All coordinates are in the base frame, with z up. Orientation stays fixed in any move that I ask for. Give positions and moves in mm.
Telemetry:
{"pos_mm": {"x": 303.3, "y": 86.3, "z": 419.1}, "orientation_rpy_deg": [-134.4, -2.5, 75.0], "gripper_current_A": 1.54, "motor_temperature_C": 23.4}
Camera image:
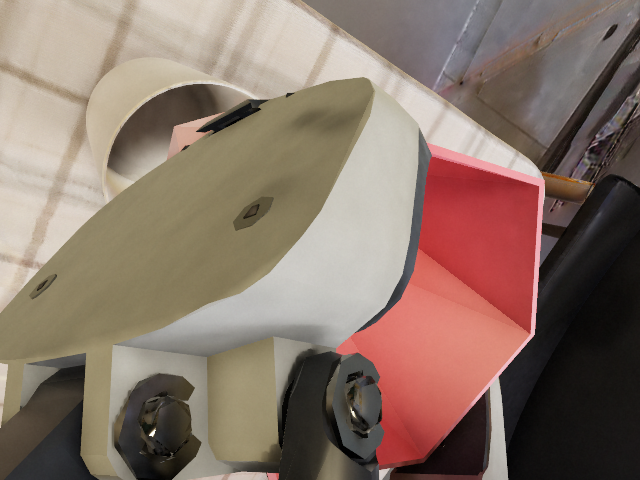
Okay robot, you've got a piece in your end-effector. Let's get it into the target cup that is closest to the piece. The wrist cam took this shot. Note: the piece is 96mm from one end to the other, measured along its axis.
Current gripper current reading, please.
1.54 A
